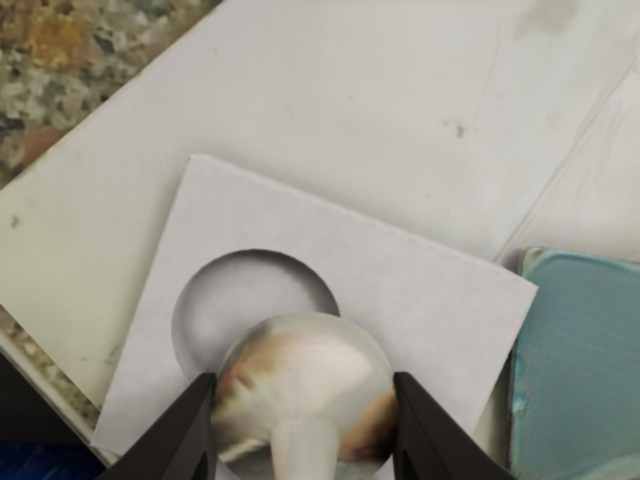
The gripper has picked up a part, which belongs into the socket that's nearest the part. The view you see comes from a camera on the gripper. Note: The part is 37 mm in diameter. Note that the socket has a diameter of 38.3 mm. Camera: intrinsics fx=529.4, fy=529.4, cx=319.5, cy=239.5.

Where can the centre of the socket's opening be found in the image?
(256,333)

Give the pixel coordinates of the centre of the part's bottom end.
(305,384)

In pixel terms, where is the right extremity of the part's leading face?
(389,394)

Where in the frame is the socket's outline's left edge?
(171,320)

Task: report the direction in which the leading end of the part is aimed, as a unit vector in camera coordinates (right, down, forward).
[-0.02, -0.39, 0.92]

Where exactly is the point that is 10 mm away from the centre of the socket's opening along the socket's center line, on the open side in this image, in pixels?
(251,348)

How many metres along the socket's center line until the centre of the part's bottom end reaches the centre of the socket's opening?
0.007 m

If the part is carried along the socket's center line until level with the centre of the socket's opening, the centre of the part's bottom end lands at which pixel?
(305,372)

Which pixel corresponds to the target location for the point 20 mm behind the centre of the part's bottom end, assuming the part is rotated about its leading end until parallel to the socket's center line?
(304,431)

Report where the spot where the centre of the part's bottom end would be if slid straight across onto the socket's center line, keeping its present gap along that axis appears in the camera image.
(253,343)

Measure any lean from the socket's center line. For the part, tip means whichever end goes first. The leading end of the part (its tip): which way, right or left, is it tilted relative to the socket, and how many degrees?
Left, 3°

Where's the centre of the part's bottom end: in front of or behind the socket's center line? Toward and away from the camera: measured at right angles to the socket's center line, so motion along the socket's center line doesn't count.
behind

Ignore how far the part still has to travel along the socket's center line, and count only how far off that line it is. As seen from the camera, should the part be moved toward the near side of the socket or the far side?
near

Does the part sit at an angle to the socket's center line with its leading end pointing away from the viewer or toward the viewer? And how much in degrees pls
toward, 14°
